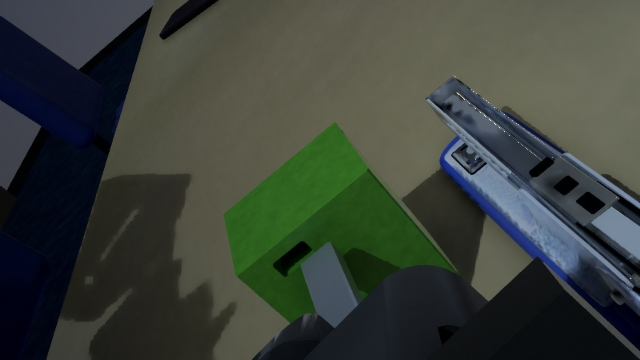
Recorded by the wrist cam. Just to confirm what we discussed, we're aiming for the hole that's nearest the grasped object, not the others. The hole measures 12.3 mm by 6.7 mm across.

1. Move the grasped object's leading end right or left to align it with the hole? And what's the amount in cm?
0.74 cm left
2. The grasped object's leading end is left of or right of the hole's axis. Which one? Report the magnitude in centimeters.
0.74 cm right
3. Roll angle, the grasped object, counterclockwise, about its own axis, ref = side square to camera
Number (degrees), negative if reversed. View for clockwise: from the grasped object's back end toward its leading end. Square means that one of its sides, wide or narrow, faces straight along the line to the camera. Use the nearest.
21
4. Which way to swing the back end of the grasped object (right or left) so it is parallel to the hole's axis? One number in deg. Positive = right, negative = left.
1
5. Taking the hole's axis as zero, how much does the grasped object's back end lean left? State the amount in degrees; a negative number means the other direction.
1
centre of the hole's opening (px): (293, 259)
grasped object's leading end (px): (320, 258)
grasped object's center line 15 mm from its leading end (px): (332, 288)
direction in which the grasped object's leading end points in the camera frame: [-0.22, -0.44, 0.87]
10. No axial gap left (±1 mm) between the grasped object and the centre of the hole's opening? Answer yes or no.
no
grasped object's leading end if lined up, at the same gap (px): (296, 267)
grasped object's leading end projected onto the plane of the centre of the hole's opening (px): (316, 250)
